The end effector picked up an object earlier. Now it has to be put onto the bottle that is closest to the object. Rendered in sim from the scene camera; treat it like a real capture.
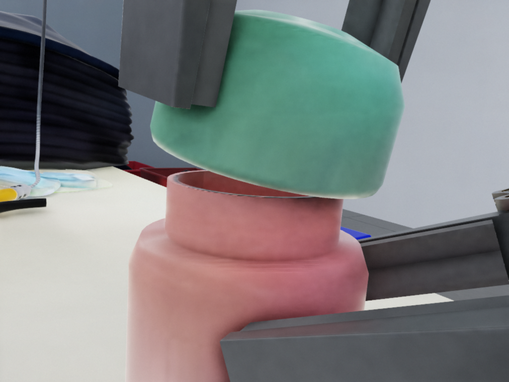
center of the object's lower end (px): (266, 158)
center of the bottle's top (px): (256, 181)
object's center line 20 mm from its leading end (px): (283, 94)
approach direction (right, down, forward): [-0.08, 0.98, 0.16]
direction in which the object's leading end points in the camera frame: [-0.24, 0.93, 0.27]
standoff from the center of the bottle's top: 8.0 mm
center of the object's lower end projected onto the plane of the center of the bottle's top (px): (264, 183)
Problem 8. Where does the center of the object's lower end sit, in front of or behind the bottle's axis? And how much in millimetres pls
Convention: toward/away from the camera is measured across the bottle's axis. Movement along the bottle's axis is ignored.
Hard to tell from this view: somewhere between 8.0 mm in front and 2.0 mm behind. A closer look or another angle would help.
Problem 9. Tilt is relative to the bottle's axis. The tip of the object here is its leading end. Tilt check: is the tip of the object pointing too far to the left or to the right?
left
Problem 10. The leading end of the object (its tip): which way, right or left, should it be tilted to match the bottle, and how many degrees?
Right, 10°
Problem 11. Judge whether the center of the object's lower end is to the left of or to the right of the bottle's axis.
right
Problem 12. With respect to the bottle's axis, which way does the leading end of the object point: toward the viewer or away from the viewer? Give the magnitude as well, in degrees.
6° away
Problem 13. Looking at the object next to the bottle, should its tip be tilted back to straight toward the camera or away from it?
Its tip should be tilted back toward the camera.
